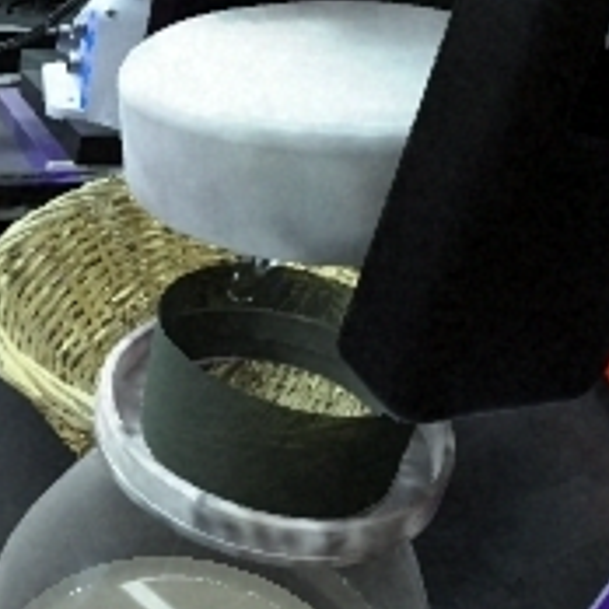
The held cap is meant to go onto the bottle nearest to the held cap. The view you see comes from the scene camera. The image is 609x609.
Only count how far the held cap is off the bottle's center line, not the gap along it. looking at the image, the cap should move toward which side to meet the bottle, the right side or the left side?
the right side
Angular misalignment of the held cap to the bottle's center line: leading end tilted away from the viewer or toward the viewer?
away
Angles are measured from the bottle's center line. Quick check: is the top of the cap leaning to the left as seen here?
Yes.
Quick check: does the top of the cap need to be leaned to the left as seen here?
No.
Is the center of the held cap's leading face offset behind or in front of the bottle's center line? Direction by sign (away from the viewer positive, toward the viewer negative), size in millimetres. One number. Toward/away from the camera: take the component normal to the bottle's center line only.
-0.4
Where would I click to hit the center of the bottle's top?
(286, 397)
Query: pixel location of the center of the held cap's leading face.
(349, 155)
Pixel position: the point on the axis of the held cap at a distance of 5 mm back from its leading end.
(351, 98)
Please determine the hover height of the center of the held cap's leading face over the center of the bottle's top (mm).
24.3 mm
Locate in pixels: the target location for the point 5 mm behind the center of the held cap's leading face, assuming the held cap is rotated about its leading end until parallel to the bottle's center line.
(366, 98)
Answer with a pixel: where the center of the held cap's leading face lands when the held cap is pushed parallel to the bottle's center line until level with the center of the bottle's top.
(279, 397)
